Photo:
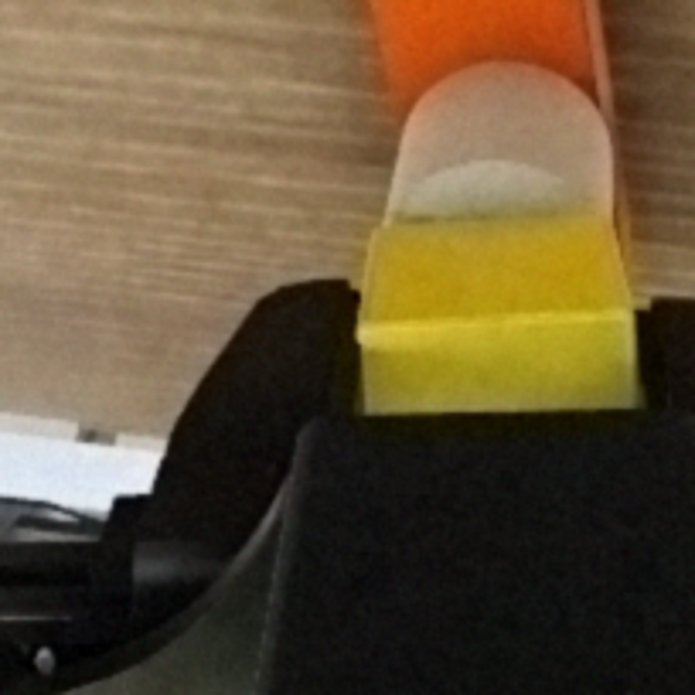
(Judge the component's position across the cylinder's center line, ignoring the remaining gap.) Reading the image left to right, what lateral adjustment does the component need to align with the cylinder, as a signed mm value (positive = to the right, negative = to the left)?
-1.2 mm
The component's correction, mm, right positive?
-1.2 mm
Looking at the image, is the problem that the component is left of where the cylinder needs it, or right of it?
It's right of it.
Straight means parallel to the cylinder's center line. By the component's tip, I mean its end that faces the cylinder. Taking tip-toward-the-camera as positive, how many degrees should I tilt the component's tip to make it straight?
10 degrees
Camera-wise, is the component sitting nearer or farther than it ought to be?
farther
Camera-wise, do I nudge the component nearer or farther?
nearer
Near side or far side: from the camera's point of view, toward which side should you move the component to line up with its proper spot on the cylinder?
Near side
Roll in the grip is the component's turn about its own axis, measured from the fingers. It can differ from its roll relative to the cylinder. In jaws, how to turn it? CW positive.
+2°
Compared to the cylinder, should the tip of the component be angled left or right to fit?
Right.
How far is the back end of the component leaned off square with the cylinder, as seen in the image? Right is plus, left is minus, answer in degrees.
3°
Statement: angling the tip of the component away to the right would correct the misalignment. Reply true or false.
true
